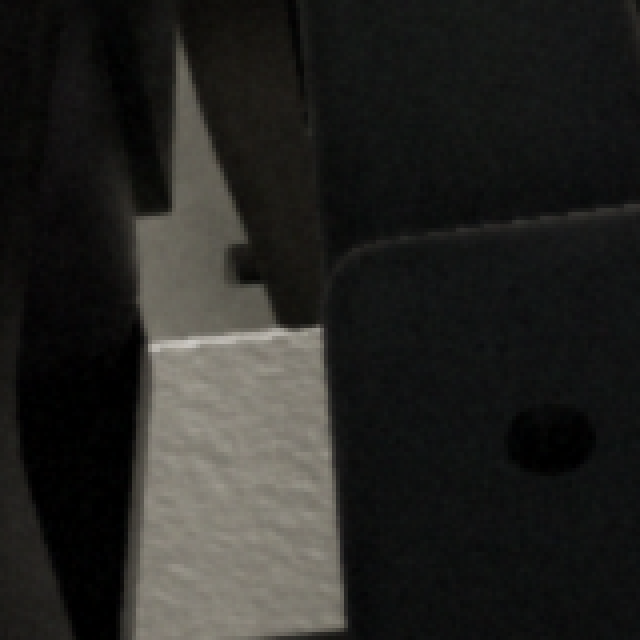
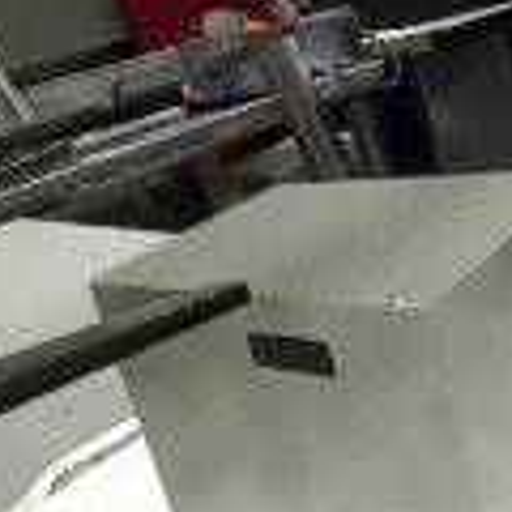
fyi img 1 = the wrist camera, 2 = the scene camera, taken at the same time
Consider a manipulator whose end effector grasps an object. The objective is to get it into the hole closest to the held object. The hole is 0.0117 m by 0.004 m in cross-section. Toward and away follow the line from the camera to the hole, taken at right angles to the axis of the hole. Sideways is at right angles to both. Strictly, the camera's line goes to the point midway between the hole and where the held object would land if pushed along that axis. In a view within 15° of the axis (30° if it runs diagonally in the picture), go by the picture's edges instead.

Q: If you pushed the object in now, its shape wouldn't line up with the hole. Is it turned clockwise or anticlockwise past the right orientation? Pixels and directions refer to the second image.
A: It's turned anticlockwise past it.
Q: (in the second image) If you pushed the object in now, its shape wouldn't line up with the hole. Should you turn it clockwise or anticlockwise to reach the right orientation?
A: Turn it clockwise.
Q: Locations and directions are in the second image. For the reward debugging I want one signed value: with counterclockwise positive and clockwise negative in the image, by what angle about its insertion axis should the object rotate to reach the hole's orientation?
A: -7°
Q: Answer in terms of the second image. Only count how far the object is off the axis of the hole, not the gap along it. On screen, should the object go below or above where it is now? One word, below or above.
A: below
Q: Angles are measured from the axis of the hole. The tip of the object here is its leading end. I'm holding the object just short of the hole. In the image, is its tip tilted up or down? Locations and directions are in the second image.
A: Down
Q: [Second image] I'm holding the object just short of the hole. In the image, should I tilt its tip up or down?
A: Up
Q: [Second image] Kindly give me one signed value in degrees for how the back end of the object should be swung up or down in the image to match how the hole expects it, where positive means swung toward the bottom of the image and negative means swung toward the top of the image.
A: +8°
